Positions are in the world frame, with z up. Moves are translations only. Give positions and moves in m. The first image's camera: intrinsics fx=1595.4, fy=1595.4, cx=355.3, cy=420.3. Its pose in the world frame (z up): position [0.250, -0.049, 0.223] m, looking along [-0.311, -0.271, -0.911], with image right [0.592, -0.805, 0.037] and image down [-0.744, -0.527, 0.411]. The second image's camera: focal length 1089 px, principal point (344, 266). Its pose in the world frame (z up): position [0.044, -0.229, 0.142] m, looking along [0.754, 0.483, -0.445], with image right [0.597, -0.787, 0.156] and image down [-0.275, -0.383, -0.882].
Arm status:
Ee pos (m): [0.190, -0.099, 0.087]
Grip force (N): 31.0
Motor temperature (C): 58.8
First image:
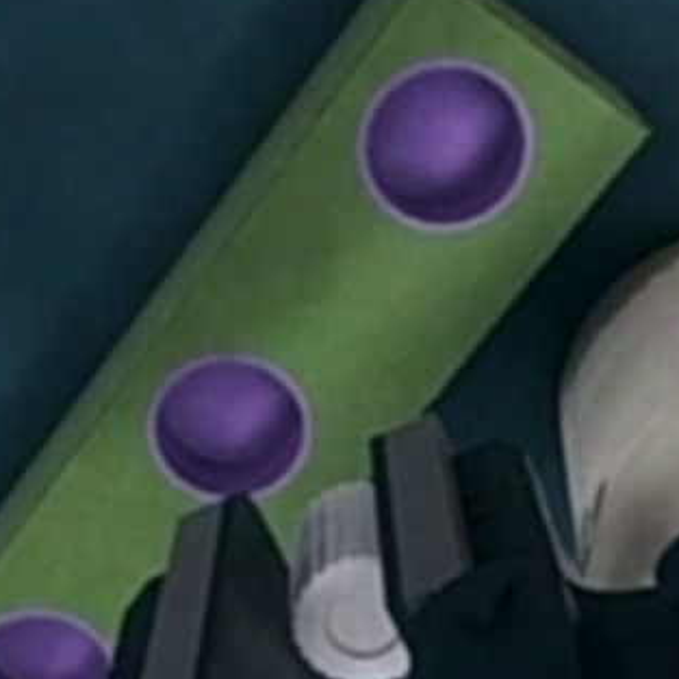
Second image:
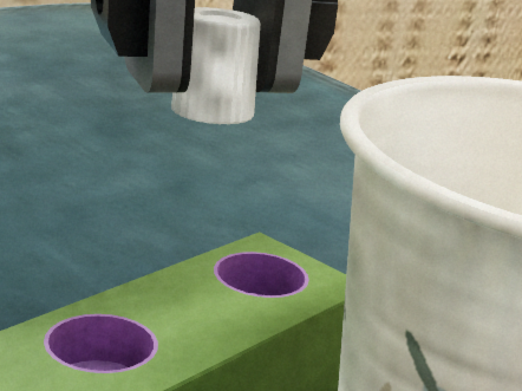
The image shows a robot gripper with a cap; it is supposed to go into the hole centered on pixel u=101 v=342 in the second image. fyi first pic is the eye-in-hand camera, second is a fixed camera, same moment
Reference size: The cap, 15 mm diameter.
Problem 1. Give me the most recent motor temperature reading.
58.8 C
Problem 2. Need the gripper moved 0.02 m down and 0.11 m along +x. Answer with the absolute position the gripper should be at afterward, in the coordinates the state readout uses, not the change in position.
[0.300, -0.099, 0.067]
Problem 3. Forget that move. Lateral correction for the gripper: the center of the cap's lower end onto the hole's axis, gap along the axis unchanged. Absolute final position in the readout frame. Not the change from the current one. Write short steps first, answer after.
Now at [0.190, -0.099, 0.087]
Move by [-0.016, 0.008, 0.000]
x: 0.190 - 0.016 = 0.174
y: -0.099 + 0.008 = -0.091
z: 0.087 + 0.000 = 0.087
Answer: [0.174, -0.091, 0.087]
